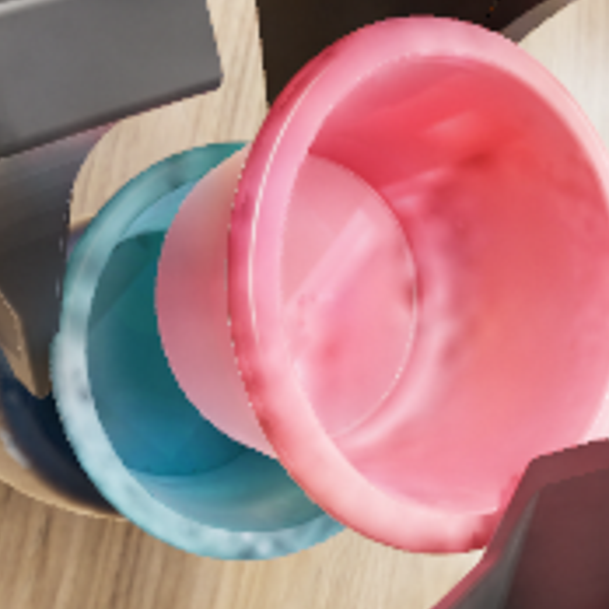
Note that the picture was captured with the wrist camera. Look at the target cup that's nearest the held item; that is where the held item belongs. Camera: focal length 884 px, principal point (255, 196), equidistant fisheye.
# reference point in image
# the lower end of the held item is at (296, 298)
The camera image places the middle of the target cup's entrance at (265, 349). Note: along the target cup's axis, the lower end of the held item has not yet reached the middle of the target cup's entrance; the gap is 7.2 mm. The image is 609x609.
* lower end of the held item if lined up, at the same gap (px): (284, 349)

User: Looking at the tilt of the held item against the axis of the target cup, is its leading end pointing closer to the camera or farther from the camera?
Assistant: closer
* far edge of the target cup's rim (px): (414, 333)
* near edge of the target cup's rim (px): (86, 365)
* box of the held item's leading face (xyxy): [153, 146, 416, 452]

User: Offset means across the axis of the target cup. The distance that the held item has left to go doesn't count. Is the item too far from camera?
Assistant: Yes

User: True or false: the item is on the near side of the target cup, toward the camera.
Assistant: False

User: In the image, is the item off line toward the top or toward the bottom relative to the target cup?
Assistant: Toward the top
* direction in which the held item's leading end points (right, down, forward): [-0.48, 0.14, 0.87]
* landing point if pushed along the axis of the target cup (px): (277, 301)
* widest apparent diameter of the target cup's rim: 363 px
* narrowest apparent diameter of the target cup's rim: 324 px
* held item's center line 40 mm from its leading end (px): (451, 283)
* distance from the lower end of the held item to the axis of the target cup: 9.0 mm
